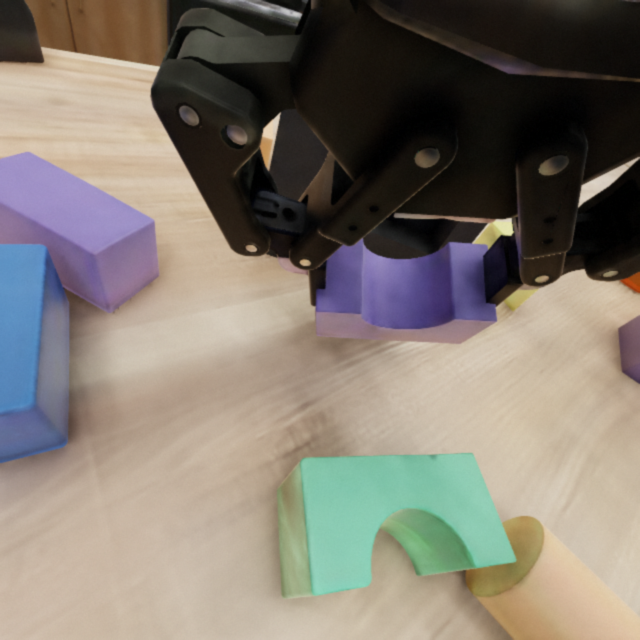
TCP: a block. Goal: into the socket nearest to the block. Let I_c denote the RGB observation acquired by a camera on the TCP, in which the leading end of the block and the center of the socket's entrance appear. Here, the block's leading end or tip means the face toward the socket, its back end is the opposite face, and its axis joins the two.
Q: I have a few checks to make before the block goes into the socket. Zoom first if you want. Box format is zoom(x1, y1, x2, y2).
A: zoom(270, 80, 550, 360)
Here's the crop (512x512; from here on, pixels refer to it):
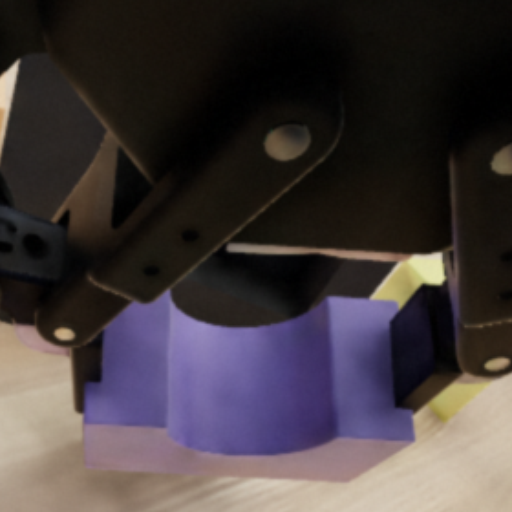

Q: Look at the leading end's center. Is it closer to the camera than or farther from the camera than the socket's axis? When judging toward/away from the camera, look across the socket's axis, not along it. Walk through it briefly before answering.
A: Leading end at [227, 328], socket at [227, 233]
Gap along the axis ≈ 46.2 mm
Pushed straight in, it lands at [226, 244]
Its miss has a component of 10.4 px farther from the camera
Scale that way ≈ 2.84 px/mm
Offset = 10.4 / 2.84 = 3.7 mm
=> Farther

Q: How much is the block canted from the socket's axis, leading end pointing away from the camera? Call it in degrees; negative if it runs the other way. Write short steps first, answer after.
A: If it were straight, the block would be seen about 36° from end-on
It's seen about 61° from end-on
Its back end leans 61 - 36 = 25° farther from the camera, so its leading end points closer to the camera
=> -25

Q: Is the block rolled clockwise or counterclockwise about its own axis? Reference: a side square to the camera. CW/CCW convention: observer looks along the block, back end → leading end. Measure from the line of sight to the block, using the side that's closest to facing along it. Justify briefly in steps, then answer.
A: Across its leading end, its midline runs from [90, 321] to [366, 336]
Square to the camera, that would run from [93, 334] to [375, 322]
So it's rolled about 12° clockwise
=> Clockwise

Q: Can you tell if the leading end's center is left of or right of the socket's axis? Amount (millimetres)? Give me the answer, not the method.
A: Left, 0.3 mm

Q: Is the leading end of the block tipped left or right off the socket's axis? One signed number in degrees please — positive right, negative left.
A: 0

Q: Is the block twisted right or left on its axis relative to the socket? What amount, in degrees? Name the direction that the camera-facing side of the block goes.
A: Left, 15 degrees

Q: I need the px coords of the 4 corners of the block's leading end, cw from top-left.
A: [89, 281], [401, 297], [338, 367], [90, 353]

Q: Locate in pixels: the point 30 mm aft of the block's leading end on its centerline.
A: [227, 431]

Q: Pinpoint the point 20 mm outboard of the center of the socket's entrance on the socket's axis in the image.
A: [228, 266]

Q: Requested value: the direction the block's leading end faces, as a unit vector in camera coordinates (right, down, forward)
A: [0.07, -0.95, 0.31]

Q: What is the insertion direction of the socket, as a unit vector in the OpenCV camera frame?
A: [0.15, -0.72, 0.67]

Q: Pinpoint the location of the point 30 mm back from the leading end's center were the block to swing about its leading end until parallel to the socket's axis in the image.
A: [227, 403]

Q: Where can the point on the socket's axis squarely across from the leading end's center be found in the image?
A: [228, 317]
